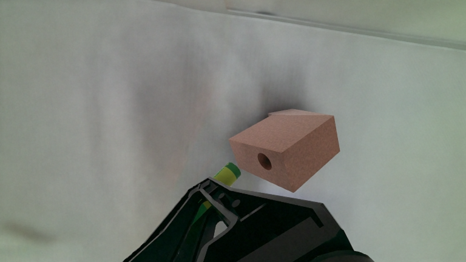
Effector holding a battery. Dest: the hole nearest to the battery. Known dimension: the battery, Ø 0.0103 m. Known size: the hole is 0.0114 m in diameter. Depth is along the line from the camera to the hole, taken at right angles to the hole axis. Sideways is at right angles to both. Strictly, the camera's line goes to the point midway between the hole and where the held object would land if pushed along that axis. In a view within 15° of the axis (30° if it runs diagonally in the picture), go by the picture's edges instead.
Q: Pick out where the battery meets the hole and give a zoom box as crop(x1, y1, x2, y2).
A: crop(200, 110, 300, 210)
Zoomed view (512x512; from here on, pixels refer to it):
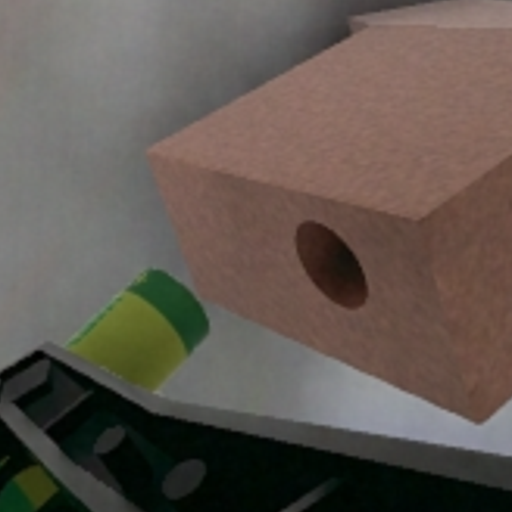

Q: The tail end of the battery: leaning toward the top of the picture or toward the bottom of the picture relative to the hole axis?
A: down

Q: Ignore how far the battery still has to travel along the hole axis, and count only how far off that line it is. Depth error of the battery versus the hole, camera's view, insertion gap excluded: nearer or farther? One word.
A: farther

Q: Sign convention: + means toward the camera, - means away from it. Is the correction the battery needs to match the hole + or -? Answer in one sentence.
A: The correction is +.
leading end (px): (184, 294)
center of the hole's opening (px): (330, 265)
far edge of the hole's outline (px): (309, 277)
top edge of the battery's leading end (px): (152, 261)
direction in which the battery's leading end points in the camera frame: [0.67, -0.57, 0.48]
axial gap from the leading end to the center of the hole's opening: 15 mm
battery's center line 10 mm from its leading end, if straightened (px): (111, 342)
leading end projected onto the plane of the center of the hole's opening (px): (282, 230)
